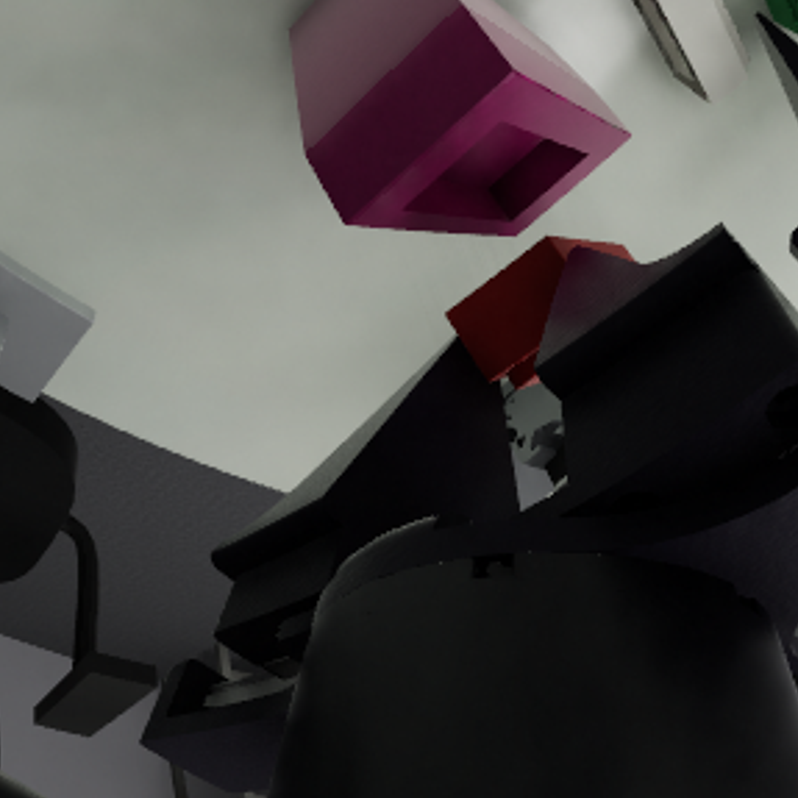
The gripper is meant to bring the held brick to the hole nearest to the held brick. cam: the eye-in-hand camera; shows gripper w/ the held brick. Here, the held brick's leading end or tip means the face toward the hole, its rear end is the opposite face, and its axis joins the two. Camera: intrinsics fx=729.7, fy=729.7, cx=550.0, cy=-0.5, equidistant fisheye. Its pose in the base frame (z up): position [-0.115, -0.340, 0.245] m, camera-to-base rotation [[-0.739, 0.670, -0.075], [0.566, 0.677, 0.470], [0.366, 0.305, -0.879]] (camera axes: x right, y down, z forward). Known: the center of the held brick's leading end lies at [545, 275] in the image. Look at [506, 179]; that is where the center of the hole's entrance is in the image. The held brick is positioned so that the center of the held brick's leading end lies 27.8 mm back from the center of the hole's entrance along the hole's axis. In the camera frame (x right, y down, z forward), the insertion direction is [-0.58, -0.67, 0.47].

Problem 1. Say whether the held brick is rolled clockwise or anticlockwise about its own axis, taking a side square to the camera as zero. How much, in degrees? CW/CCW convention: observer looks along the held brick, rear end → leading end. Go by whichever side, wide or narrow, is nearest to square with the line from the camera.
Anticlockwise, 18 deg
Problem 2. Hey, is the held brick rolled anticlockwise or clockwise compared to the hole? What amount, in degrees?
Clockwise, 1 deg
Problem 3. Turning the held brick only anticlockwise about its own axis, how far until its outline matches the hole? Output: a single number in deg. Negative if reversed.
1
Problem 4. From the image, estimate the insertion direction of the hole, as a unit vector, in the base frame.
[-0.05, -0.56, -0.83]
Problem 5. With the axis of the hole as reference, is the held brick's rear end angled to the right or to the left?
Left
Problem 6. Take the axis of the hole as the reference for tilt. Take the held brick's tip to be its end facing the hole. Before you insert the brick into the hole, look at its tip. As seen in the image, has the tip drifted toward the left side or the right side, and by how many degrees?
The right side, 2 degrees
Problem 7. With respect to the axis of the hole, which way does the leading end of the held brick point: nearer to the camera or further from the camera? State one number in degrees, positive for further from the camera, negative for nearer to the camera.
1
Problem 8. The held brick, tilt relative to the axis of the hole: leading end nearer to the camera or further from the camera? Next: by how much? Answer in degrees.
Further, 1 deg
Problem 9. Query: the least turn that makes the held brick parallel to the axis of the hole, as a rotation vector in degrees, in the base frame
[-1, -1, 1]
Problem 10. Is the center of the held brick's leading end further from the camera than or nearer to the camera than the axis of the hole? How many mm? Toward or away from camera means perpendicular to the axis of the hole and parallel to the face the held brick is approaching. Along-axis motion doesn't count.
Hard to tell from this view: probably between 5.0 mm nearer and 5.0 mm further. A closer look or another angle would help.
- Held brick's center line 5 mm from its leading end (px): [555, 290]
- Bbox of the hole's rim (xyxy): [400, 120, 589, 221]
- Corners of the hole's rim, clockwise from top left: [400, 210], [501, 120], [589, 154], [511, 221]
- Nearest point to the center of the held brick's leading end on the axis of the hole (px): [566, 259]
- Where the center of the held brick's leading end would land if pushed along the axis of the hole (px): [486, 196]
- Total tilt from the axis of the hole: 2 deg
